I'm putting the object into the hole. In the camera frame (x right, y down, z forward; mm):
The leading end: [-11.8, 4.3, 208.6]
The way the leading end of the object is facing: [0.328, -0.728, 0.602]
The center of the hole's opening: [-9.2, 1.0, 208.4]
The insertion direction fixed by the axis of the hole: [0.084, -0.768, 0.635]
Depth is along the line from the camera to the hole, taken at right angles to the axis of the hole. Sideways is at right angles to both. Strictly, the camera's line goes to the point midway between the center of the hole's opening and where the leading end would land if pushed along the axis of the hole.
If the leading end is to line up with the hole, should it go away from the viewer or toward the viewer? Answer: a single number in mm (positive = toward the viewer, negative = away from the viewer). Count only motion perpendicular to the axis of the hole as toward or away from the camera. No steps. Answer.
3
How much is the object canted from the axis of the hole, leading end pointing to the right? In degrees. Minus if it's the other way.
14.2
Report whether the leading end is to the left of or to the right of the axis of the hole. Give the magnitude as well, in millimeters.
Left, 2 mm
